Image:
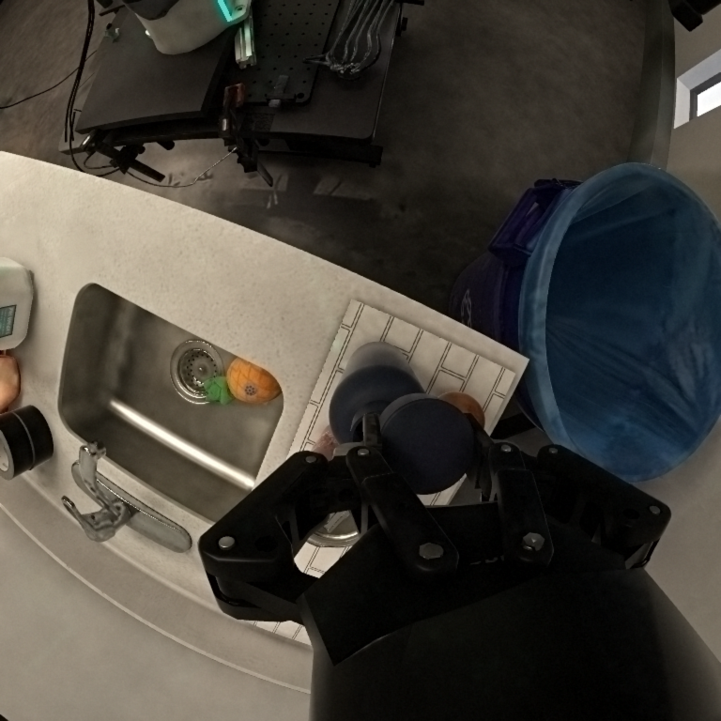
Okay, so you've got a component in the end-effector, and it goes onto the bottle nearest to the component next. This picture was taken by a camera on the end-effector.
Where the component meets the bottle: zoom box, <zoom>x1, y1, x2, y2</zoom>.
<zoom>310, 330, 510, 530</zoom>
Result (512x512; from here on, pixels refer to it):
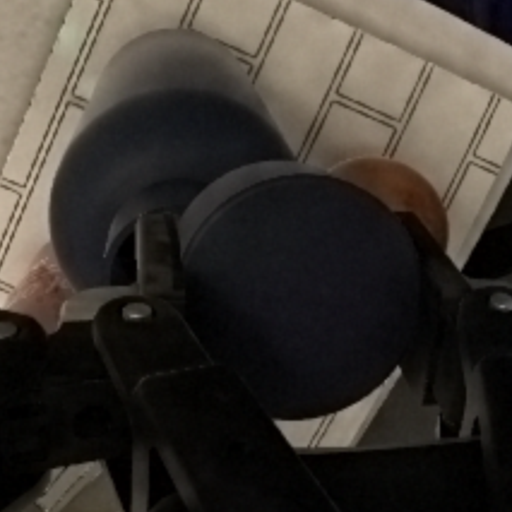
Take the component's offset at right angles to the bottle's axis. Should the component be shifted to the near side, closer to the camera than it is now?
No
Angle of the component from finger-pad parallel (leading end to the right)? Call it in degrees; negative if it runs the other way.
0.4
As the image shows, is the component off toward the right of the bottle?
Yes
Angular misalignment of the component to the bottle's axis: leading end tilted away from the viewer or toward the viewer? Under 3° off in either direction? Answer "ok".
away
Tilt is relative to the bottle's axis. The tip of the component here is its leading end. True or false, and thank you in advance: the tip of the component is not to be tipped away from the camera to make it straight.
True
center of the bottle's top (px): [181, 281]
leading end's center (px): [275, 268]
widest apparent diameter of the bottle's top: 161 px
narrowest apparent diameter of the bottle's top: 148 px
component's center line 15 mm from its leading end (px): [288, 285]
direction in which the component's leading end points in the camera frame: [0.01, 0.01, 1.00]
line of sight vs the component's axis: 14.7°
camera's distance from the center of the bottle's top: 20.6 cm
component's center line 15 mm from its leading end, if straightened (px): [285, 298]
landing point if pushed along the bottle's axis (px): [261, 224]
